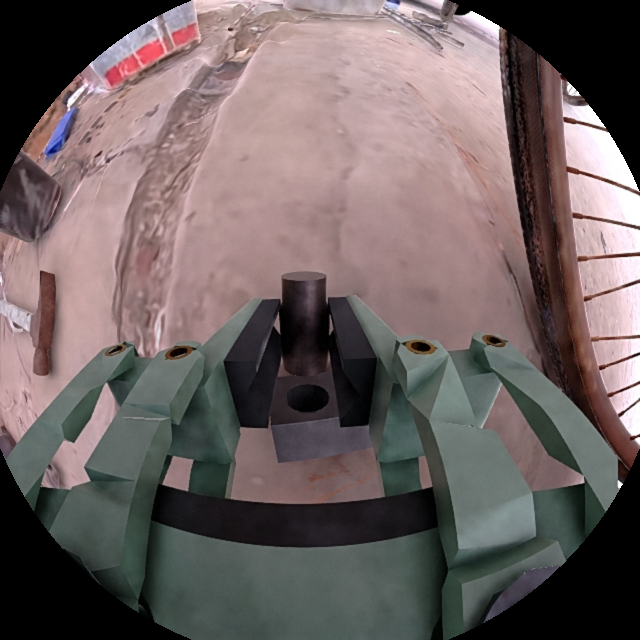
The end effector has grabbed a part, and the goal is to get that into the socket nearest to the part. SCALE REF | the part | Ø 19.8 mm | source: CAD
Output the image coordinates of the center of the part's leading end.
(305, 363)

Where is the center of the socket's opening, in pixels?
(307, 397)

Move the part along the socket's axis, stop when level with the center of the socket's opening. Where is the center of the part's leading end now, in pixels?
(307, 409)

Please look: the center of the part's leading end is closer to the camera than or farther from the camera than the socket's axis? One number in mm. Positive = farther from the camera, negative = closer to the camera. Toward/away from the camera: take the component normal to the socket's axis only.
-9.7

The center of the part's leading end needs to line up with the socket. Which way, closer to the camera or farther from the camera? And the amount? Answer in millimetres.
Farther, 9.7 mm

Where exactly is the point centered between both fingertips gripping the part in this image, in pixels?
(304, 323)

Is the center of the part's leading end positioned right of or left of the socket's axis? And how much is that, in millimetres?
Left, 0.4 mm

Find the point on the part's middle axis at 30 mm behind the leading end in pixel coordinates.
(304, 296)

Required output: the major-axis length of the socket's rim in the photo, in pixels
44 px

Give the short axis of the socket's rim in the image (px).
28 px

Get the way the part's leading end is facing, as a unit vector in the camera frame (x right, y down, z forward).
[-0.01, 0.92, 0.38]

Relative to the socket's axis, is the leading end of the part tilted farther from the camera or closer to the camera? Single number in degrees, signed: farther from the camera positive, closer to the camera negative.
1.3

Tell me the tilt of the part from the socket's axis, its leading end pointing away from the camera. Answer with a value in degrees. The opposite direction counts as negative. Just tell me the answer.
1.3

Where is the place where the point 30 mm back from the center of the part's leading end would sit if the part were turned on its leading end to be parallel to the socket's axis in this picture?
(303, 295)
